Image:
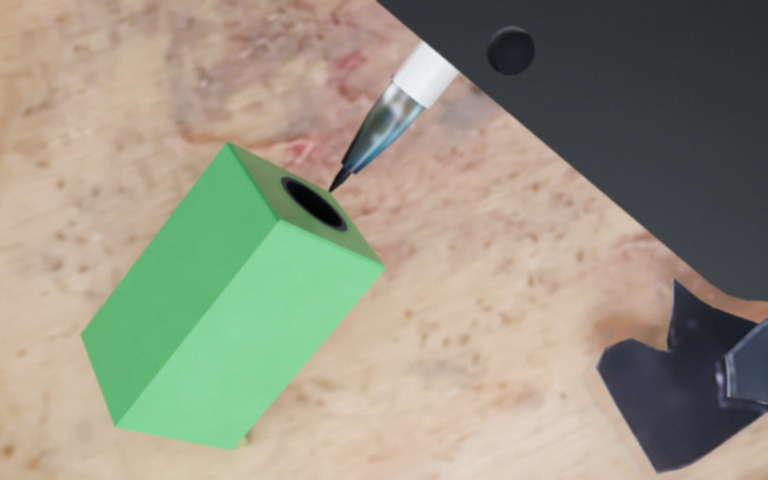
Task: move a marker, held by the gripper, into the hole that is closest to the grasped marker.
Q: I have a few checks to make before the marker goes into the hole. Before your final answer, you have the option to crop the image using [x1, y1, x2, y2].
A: [240, 80, 430, 270]
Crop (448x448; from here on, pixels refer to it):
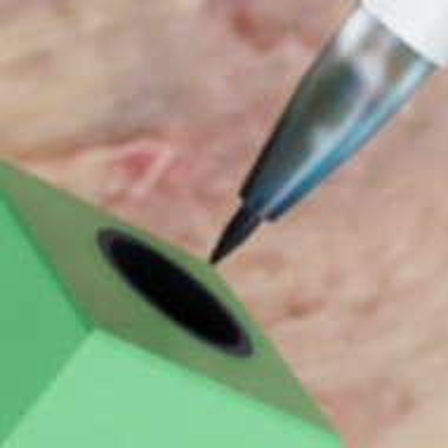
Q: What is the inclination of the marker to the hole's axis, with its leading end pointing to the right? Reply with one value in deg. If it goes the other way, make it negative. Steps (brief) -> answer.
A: Leading end at [209, 265]
20 mm back along its center line: [361, 78]
If it were straight, that would be at [360, 78]
The difference has a component of 1.1 px to the right
At about 12.39 px/mm, that's 1.1 / 12.39 = 0.1 mm
Its back end leans asin(0.1 / 20) = 0° that way
Answer: 0
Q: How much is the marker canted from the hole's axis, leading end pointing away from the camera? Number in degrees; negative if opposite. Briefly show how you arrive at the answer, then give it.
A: Leading end at [209, 265]
20 mm back along its center line: [361, 78]
If it were straight, that would be at [360, 78]
The difference has a component of 0.3 px further from the camera
At about 1.69 px/mm, that's 0.3 / 1.69 = 0.2 mm
Its back end leans asin(0.2 / 20) = 1° that way, so its leading end points nearer to the camera
Answer: -1
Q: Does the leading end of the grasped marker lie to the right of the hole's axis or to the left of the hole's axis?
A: right
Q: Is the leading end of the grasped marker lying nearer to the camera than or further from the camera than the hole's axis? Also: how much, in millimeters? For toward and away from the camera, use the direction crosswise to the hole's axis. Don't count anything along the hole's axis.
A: further, 3.3 mm
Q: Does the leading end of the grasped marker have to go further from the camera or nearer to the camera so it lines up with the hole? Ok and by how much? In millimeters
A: nearer, 3.3 mm
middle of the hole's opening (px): [175, 292]
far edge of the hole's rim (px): [188, 276]
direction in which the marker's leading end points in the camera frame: [-0.63, 0.74, 0.23]
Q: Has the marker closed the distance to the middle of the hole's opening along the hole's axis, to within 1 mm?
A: no
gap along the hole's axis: 2.8 mm
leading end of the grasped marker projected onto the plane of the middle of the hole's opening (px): [189, 290]
